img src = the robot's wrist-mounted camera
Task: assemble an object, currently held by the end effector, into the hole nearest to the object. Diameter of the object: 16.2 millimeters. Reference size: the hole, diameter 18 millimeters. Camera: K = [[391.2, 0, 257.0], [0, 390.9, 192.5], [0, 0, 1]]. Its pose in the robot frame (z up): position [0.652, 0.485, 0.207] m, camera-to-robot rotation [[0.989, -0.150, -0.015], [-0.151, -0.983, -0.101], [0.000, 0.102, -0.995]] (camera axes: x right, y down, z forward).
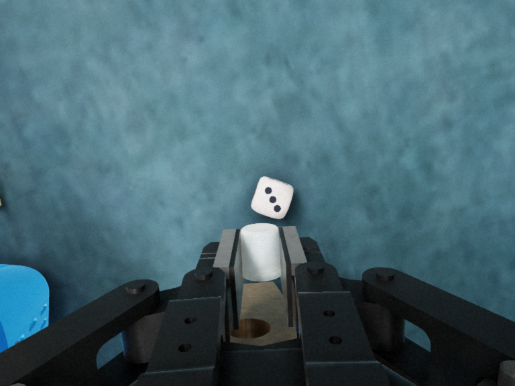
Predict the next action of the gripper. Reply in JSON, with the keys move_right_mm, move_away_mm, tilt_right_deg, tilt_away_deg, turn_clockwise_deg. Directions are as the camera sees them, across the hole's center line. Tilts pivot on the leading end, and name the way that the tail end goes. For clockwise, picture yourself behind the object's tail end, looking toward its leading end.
{"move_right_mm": -6.0, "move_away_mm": 0.0, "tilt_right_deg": 2, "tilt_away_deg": 5, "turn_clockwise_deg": 0}
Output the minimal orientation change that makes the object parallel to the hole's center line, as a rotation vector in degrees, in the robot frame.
[-5, 1, -2]
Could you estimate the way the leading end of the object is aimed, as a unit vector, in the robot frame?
[-0.10, -0.99, -0.08]
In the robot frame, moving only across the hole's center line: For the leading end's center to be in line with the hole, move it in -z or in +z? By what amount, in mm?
0.0 mm
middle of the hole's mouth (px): (248, 327)
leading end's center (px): (262, 273)
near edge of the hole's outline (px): (247, 338)
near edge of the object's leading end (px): (262, 281)
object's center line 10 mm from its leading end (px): (260, 249)
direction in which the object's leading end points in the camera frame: [0.05, 0.98, 0.18]
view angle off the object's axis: 68°
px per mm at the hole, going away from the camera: 1.1
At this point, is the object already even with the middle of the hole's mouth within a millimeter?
no
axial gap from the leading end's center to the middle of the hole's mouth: 22.3 mm
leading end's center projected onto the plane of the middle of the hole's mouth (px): (263, 327)
